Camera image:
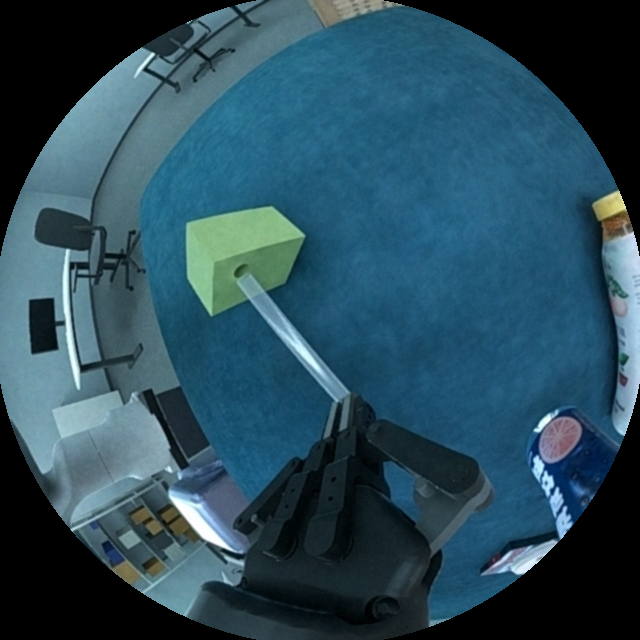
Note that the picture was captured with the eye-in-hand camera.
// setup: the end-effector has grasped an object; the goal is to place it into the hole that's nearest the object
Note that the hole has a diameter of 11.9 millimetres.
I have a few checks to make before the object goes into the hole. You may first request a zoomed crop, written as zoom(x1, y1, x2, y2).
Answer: zoom(200, 220, 300, 320)
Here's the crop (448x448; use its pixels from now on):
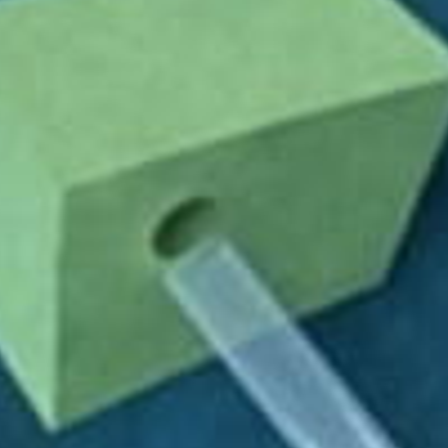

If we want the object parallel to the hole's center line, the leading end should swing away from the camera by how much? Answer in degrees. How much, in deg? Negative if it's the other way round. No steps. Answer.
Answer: +14

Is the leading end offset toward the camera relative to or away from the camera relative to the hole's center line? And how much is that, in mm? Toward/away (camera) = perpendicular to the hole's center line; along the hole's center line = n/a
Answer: 3.3 mm away

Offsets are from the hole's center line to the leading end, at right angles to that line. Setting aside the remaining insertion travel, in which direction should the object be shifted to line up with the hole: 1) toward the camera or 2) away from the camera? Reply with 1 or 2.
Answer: 1

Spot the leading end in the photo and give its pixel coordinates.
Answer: (194, 259)

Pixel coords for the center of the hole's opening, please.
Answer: (186, 228)

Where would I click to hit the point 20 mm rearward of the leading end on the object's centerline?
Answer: (276, 362)

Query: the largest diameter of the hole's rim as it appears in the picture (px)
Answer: 82

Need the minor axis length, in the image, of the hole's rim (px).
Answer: 45

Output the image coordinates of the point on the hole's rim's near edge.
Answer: (172, 209)

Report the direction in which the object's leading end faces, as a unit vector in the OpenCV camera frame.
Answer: [-0.64, -0.77, -0.03]

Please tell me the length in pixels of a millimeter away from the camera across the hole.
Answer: 3.8

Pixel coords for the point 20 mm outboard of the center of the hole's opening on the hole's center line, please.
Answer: (262, 320)

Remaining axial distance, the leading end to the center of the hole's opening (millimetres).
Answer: 3.1 mm

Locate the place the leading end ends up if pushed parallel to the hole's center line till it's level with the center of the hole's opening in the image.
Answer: (183, 246)

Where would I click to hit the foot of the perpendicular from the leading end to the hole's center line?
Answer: (197, 241)

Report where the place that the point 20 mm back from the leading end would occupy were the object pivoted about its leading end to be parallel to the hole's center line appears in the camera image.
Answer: (271, 353)
